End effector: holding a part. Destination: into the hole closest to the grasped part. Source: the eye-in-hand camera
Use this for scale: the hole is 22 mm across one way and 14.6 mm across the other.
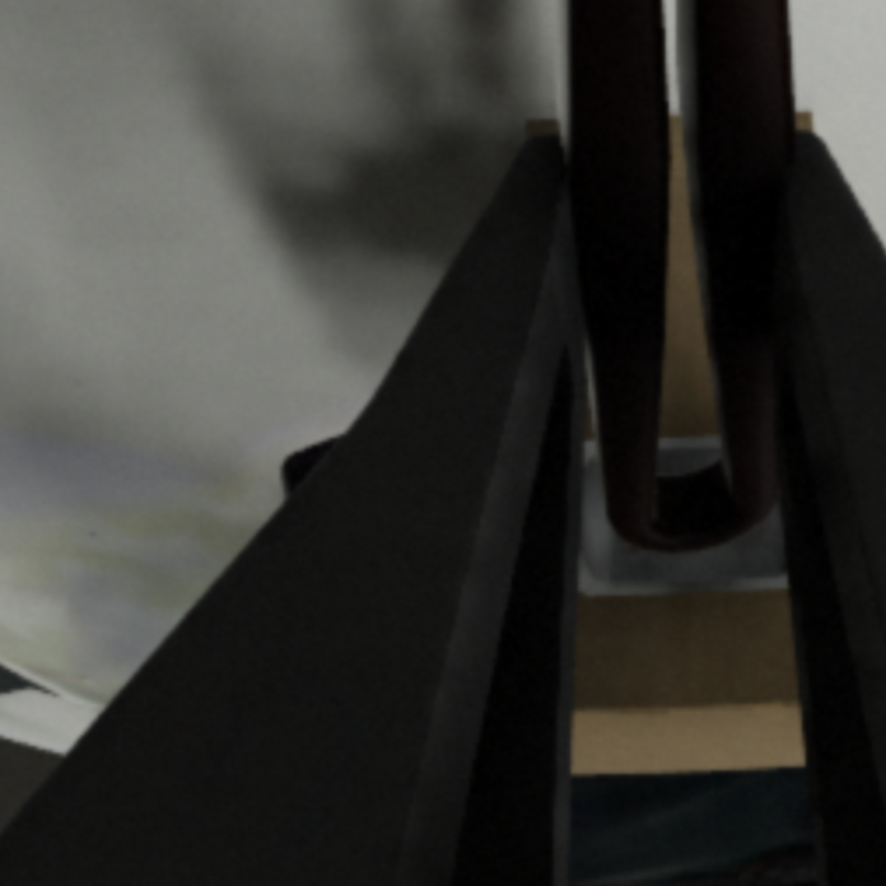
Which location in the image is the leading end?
[690, 523]
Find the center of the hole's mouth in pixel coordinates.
[689, 513]
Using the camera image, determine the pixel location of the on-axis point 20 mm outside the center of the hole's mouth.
[684, 439]
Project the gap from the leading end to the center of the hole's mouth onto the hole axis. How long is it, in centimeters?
0.4 cm
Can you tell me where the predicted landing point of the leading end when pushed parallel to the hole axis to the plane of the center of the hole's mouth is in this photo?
[691, 535]
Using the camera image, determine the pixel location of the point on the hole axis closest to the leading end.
[688, 501]
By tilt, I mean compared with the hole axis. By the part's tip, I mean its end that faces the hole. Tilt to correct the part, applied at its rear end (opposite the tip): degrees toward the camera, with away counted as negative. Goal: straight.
10°
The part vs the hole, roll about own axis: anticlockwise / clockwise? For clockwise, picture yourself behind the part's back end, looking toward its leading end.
anticlockwise
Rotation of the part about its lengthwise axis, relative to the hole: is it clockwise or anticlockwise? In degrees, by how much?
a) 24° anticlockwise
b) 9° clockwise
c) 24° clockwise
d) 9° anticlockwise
d
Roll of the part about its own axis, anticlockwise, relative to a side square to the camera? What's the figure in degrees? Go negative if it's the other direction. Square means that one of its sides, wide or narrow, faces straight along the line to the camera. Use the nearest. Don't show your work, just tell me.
8
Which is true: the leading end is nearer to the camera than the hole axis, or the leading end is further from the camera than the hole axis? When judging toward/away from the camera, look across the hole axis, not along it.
nearer
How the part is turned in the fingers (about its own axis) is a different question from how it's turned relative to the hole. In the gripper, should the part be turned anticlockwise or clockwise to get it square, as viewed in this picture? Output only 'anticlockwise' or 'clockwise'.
clockwise
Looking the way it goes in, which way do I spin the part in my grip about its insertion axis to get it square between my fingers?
Clockwise
